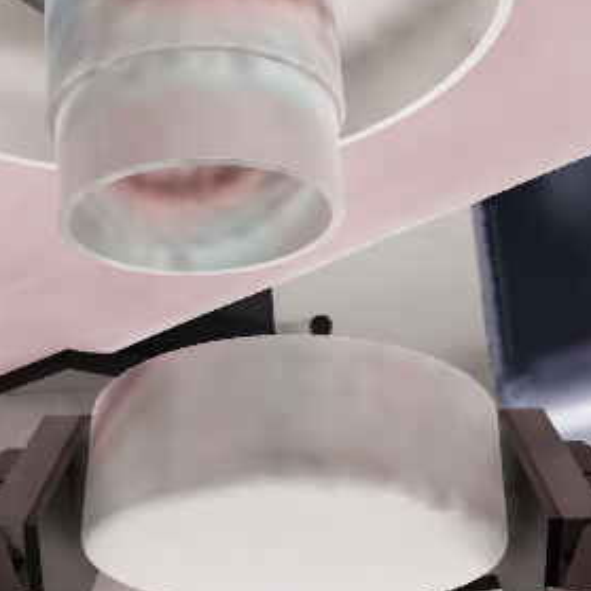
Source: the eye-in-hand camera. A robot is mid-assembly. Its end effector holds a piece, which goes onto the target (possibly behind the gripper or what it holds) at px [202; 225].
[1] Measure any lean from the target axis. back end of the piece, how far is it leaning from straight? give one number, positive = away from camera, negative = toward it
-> -10.8°
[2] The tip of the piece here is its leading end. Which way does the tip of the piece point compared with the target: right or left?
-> Right
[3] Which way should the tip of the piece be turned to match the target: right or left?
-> Left
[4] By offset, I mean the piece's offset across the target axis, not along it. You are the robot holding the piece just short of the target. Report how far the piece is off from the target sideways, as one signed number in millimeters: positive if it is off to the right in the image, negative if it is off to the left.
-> +11.8 mm
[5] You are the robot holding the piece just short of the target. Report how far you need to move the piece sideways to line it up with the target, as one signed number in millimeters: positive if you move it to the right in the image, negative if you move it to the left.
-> -11.8 mm
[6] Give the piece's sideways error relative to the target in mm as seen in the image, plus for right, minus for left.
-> +11.8 mm
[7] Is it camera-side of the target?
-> Yes.
